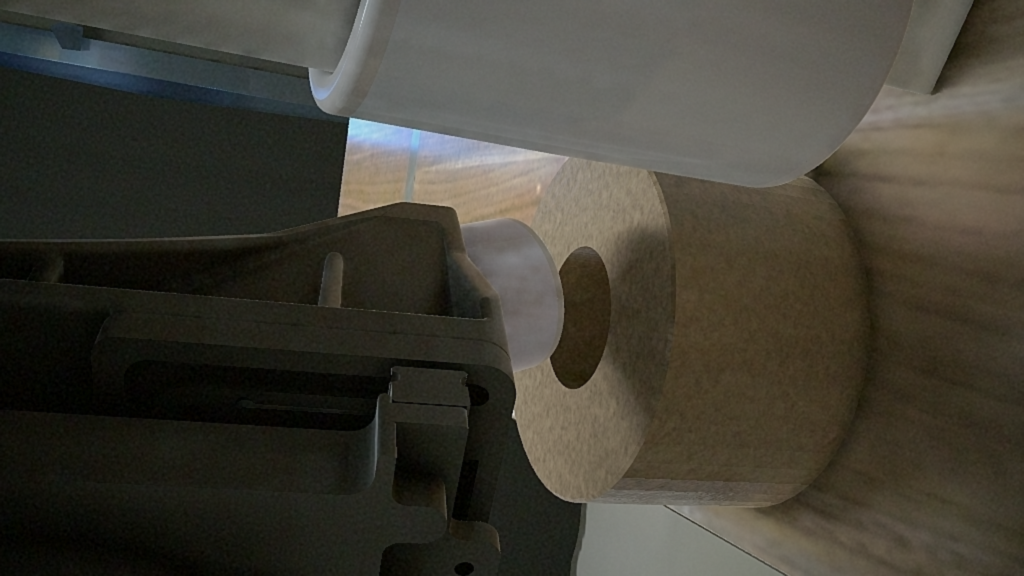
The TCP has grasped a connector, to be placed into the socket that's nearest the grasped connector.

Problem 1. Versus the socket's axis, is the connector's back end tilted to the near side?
yes

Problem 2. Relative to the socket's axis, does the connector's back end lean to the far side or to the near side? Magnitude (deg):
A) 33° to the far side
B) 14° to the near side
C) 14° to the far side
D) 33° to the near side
B

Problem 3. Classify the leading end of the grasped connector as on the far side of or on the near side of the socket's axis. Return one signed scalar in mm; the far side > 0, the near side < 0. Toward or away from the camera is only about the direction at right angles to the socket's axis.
-15

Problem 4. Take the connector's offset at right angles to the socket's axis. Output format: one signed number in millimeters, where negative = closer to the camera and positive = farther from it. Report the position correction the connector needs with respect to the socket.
15

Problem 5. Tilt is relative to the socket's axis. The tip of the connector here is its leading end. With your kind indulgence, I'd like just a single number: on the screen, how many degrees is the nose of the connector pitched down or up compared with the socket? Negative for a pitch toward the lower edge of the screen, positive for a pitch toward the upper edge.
+16°

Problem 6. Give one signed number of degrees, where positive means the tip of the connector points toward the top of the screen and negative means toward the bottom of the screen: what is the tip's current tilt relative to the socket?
16

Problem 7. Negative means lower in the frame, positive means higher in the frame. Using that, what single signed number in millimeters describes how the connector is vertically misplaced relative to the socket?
+4 mm

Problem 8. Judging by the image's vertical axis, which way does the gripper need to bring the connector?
Down

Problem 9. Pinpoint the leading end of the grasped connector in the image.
(518, 292)

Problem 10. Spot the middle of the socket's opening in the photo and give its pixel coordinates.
(576, 317)

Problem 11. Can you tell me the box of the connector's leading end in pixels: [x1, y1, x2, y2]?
[476, 217, 566, 366]

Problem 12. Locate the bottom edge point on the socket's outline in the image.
(569, 388)

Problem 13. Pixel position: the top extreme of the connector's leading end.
(509, 216)

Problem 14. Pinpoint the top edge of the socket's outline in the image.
(584, 246)

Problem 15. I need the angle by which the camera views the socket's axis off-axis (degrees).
64

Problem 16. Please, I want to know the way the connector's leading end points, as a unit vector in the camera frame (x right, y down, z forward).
[0.81, -0.18, 0.56]

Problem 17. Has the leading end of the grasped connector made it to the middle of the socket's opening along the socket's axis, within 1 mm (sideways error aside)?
no

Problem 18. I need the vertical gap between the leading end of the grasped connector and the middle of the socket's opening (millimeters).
22

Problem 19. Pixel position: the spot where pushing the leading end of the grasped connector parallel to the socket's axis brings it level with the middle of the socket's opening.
(607, 302)

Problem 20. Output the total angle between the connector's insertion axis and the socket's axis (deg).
21
